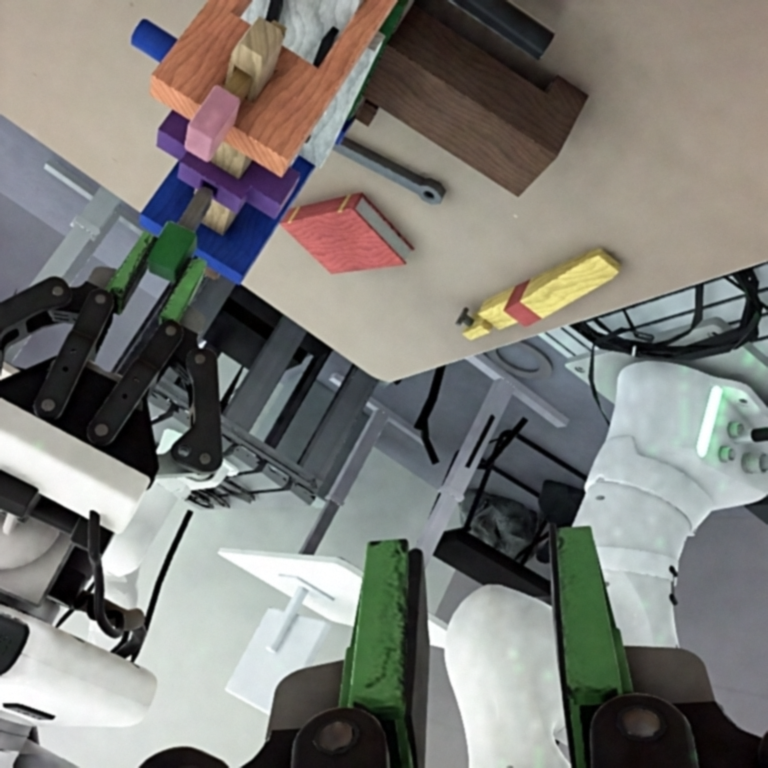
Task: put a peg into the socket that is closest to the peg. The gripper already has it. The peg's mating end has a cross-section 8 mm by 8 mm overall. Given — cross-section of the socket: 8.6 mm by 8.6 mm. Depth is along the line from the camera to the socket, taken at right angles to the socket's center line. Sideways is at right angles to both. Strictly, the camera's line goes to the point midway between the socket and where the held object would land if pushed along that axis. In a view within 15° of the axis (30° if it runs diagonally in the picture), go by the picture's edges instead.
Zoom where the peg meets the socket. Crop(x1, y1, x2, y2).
crop(140, 140, 240, 240)
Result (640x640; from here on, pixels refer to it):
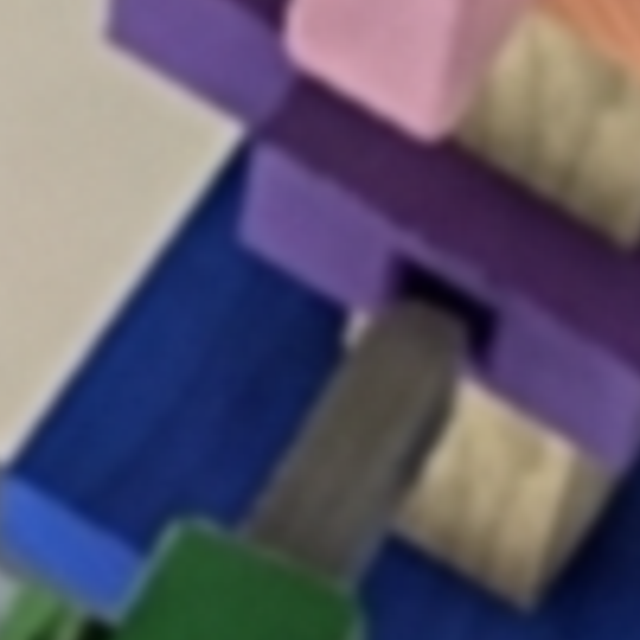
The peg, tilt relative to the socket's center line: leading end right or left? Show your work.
Leading end at (436, 324)
30 mm back along its center line: (265, 617)
If it were straight, that would be at (238, 611)
The difference has a component of 25.2 px right
At about 13.35 px/mm, that's 25.2 / 13.35 = 1.9 mm
Its back end leans asin(1.9 / 30) = 4° that way, so its leading end points left
So: Left
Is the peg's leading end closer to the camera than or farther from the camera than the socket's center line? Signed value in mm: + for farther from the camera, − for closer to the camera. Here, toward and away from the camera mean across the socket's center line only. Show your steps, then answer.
Leading end at (436, 324), socket at (441, 309)
Gap along the axis ≈ 3.4 mm
Pushed straight in, it lands at (458, 292)
Its miss has a component of 23.3 px closer to the camera
Scale that way ≈ 5.37 px/mm
Offset = 23.3 / 5.37 = 4.3 mm
So: -4.3
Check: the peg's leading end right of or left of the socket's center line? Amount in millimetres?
0.3 mm right
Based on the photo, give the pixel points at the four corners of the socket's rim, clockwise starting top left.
(396, 252), (498, 315), (486, 366), (385, 304)
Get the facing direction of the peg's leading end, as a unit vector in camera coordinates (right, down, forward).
[0.37, -0.84, 0.39]
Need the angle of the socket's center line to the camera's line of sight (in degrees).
65
